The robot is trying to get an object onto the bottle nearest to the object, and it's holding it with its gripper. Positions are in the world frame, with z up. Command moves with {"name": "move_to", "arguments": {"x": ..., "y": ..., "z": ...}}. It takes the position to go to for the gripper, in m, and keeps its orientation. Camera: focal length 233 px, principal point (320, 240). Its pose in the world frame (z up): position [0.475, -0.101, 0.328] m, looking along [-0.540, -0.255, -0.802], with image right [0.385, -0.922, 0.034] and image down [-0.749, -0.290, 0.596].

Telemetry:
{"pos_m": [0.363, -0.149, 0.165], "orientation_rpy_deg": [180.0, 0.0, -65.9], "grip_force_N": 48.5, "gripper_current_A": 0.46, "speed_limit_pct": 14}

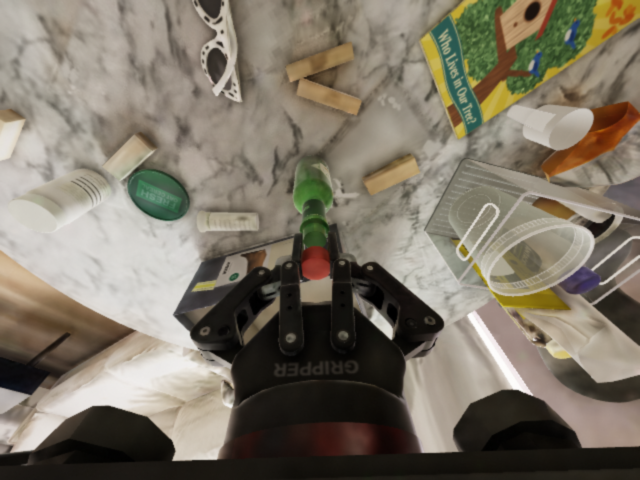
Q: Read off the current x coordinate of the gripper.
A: 0.363

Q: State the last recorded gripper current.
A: 0.46 A

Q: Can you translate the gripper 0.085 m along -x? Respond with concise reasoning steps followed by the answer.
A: Now at [0.363, -0.149, 0.165]
Move by [-0.085, 0.000, 0.000]
x: 0.363 - 0.085 = 0.278
y: -0.149 + 0.000 = -0.149
z: 0.165 + 0.000 = 0.165
So: {"name": "move_to", "arguments": {"x": 0.278, "y": -0.149, "z": 0.165}}
